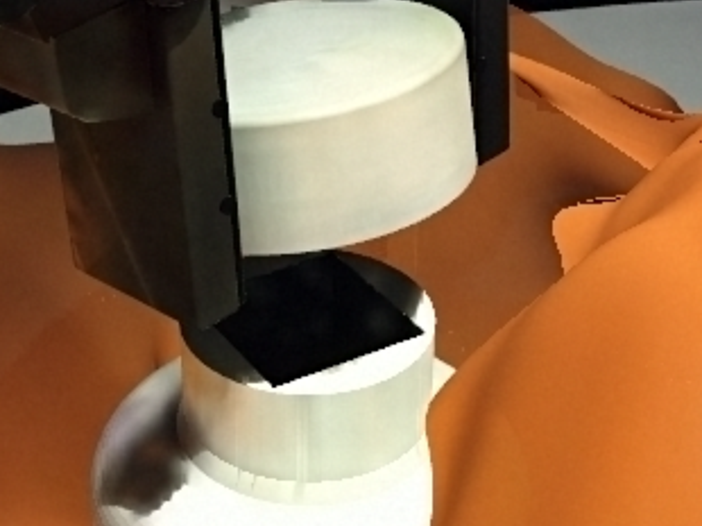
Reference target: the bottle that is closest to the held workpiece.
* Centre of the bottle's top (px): [306, 316]
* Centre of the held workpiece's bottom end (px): [303, 177]
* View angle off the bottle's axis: 55°
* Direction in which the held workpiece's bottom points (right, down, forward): [0.18, 0.90, 0.40]
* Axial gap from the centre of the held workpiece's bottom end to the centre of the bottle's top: 19 mm
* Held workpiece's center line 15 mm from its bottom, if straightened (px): [303, 61]
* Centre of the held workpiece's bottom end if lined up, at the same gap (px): [305, 178]
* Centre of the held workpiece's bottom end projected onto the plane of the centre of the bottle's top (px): [304, 315]

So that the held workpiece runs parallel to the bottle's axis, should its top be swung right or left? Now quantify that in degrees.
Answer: Right, 7°

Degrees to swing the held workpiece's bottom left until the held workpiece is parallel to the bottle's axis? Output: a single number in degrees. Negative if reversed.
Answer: 7

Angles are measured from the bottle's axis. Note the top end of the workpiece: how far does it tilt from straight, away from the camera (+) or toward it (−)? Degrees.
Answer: 7°

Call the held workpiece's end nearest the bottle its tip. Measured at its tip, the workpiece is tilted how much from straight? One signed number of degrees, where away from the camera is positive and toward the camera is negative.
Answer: -7°
